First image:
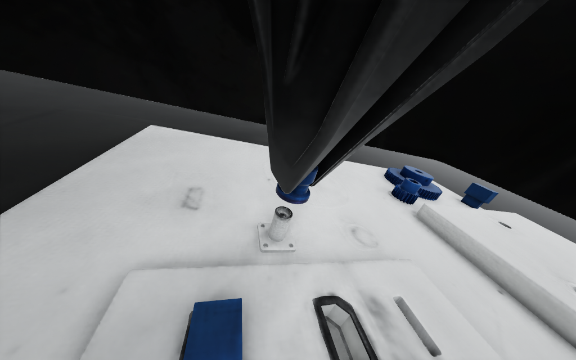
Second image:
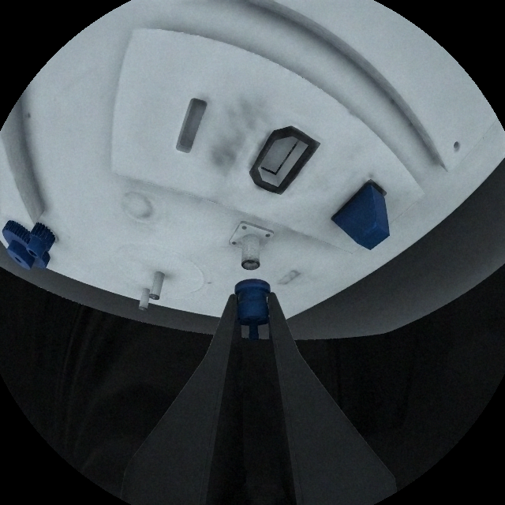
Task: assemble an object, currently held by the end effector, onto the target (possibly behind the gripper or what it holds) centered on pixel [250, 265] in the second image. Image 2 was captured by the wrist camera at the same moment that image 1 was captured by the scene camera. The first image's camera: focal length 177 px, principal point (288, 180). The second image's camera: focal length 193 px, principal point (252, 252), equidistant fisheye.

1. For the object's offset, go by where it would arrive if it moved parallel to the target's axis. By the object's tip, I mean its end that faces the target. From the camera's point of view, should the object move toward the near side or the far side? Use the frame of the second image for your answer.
Toward the far side.
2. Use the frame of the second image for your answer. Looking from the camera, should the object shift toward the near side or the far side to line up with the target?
Far side
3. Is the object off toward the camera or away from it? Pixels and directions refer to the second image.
toward
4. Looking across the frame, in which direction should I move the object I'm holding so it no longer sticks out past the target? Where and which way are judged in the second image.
To the left.
